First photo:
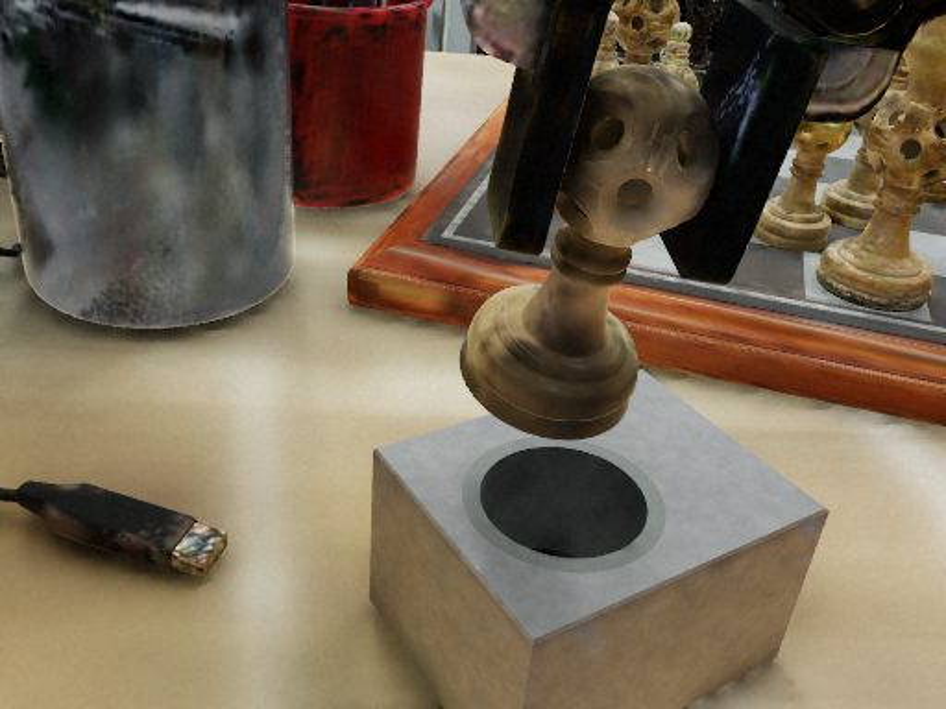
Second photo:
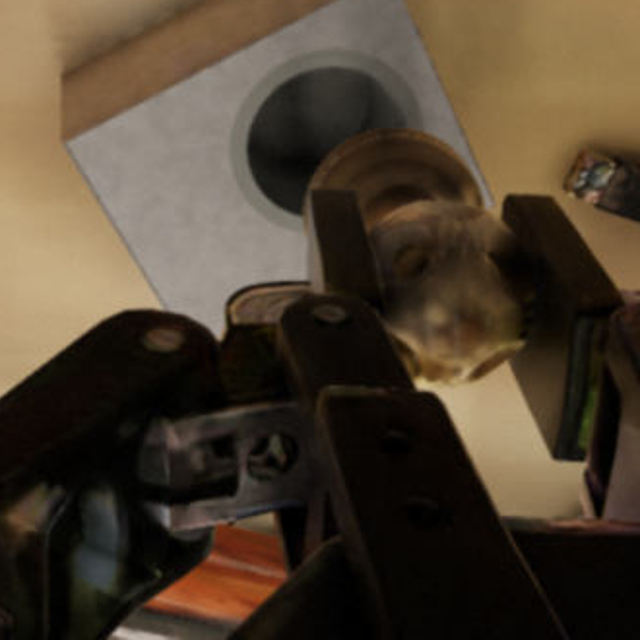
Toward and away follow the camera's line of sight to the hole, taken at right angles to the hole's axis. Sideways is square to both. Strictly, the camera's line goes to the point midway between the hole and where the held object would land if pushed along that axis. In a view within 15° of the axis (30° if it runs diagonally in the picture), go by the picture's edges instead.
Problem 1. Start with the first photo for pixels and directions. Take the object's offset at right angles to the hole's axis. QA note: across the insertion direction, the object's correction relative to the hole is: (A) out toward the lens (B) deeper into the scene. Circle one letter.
A

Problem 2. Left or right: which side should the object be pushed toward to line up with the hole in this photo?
right

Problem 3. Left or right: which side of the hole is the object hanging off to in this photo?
left

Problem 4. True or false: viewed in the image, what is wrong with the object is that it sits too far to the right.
False

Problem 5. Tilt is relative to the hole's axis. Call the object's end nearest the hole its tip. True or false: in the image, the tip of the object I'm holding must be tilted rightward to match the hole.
True

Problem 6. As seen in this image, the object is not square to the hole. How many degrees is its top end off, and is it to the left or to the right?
9.9 degrees, to the right

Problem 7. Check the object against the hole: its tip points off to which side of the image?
Left

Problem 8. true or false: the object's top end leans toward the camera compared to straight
true

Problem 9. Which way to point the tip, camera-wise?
Toward the camera.

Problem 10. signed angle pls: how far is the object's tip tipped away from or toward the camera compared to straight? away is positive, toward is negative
+8.9°
